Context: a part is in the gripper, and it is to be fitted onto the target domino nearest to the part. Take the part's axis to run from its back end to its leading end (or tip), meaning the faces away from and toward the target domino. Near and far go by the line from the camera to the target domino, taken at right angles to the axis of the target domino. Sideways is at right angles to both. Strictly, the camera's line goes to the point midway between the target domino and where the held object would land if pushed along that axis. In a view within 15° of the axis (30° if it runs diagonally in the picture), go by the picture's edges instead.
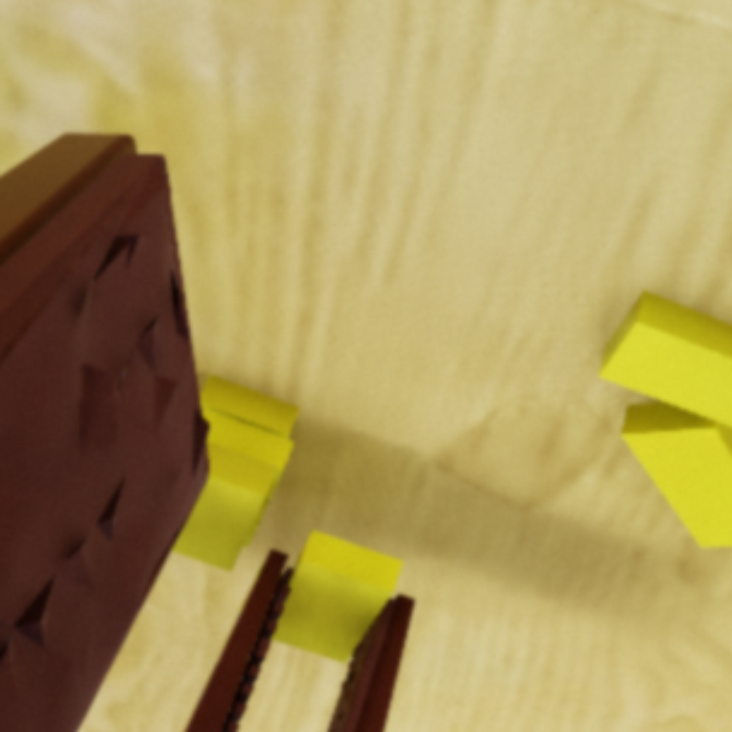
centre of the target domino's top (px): [202, 521]
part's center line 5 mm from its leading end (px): [328, 605]
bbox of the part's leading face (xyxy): [273, 528, 403, 635]
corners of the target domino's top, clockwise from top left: [169, 461], [267, 496], [232, 573], [144, 543]
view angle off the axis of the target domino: 67°
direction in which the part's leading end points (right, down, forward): [0.16, -0.76, 0.63]
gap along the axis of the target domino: 3.9 mm
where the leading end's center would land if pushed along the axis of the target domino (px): [340, 569]
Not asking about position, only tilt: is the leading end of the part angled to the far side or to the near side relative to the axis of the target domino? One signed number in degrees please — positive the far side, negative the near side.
2
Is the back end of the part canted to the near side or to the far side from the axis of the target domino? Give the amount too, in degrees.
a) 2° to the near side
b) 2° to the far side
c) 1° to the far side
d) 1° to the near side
a
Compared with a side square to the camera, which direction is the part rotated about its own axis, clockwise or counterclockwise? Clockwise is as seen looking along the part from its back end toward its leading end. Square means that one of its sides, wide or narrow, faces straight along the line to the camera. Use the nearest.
clockwise
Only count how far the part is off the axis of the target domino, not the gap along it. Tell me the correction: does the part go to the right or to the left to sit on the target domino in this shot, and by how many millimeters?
To the left, 31.6 millimeters
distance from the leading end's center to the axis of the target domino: 31.6 mm
